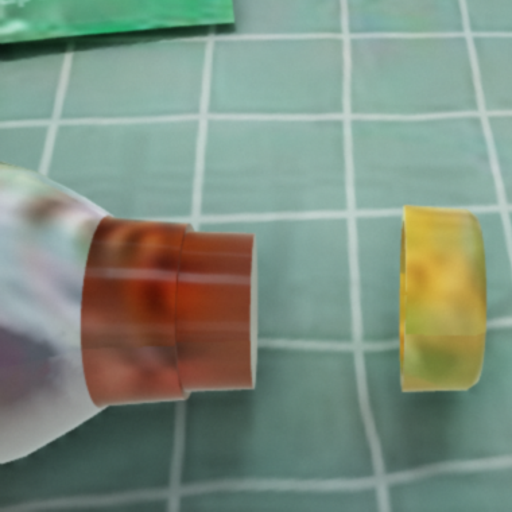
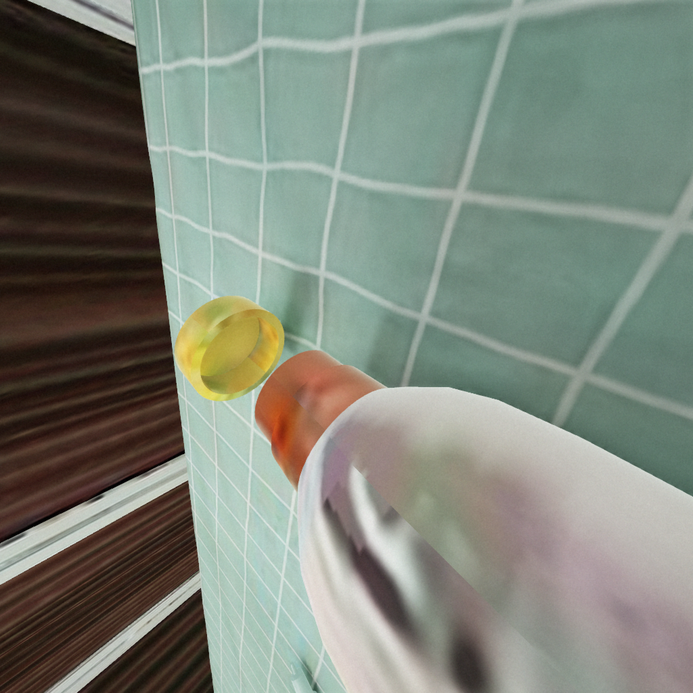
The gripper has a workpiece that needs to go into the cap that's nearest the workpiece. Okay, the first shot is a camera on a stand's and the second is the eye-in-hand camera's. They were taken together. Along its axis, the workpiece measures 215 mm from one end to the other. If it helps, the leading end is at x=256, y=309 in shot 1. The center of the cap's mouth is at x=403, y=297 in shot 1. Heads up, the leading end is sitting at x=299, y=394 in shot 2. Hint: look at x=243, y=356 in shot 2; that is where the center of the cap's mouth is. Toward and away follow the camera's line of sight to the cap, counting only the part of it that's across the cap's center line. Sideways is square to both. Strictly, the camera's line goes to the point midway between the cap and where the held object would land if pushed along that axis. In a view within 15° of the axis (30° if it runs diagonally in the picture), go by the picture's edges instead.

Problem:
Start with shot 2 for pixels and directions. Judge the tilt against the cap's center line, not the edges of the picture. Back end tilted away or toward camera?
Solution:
toward
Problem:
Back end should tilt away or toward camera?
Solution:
away
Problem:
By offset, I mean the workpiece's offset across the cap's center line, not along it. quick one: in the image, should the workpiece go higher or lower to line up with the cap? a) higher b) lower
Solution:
b
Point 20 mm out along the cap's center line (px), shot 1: x=315, y=296
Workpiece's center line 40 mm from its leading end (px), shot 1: x=57, y=313
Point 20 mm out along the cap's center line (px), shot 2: x=273, y=382
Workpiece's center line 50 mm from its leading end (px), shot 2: x=414, y=498
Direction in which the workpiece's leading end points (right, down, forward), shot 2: [-0.67, -0.42, 0.62]
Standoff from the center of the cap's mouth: 0.0331 m
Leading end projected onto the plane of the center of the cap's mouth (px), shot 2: x=245, y=350
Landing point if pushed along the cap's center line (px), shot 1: x=403, y=310
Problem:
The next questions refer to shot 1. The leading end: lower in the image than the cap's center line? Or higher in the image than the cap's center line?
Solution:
Lower
